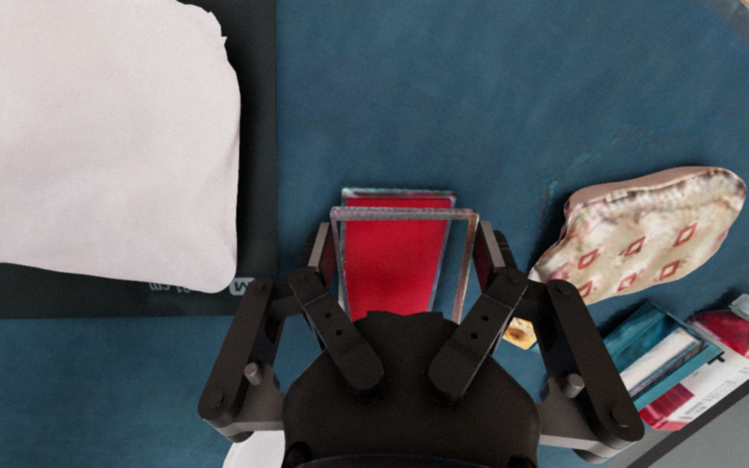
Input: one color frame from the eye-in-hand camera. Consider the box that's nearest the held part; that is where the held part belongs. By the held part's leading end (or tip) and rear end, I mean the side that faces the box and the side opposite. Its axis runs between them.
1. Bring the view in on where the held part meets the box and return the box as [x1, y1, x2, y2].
[260, 160, 550, 450]
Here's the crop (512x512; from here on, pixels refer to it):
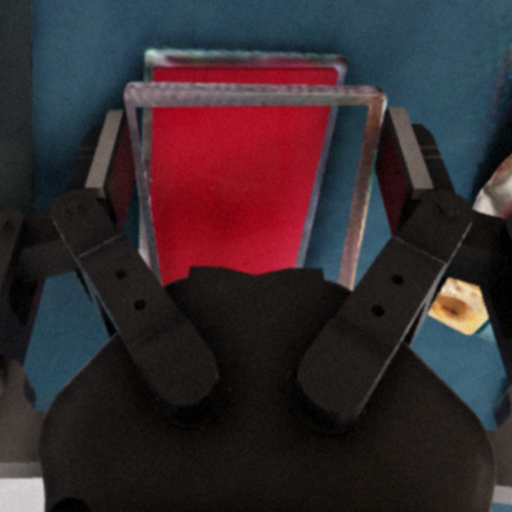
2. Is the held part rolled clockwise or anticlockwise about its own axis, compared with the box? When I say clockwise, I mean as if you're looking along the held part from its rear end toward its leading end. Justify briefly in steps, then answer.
Across its leading end, its midline runs from (146, 228) to (361, 230)
Matched to the box, that would run from (145, 217) to (358, 240)
So it's rolled about 8° anticlockwise
Answer: Anticlockwise
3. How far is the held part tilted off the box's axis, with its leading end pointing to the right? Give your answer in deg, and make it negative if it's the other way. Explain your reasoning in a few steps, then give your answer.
Leading end at (252, 229)
10 mm back along its center line: (253, 249)
If it were straight, that would be at (259, 246)
The difference has a component of 7.0 px to the left
At about 2.74 px/mm, that's 7.0 / 2.74 = 2.6 mm
Its rear end leans asin(2.6 / 10) = 15° that way, so its leading end points to the right
Answer: 15
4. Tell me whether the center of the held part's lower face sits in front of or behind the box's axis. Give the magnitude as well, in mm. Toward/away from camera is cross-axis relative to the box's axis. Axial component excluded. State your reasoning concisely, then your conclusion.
Leading end at (252, 229), box at (233, 194)
Gap along the axis ≈ 27.6 mm
Pushed straight on, it lands at (235, 187)
Its miss has a component of 5.9 px toward the viewer
Scale that way ≈ 1.85 px/mm
Offset = 5.9 / 1.85 = 3.2 mm
Answer: 3.2 mm in front
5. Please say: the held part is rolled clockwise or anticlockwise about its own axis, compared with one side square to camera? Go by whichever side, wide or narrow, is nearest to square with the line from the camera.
Clockwise
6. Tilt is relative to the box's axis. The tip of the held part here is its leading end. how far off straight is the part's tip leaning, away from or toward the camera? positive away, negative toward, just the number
-2°
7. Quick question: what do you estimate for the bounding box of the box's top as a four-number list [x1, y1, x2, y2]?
[144, 68, 340, 298]
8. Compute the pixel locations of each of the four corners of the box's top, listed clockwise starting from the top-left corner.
(154, 68), (340, 70), (291, 286), (144, 298)
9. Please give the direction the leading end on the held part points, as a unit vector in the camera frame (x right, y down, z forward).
[0.05, -0.58, 0.81]
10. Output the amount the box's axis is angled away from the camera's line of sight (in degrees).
39
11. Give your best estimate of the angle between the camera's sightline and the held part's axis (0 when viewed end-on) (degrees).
46
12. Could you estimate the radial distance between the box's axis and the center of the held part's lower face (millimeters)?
3.7
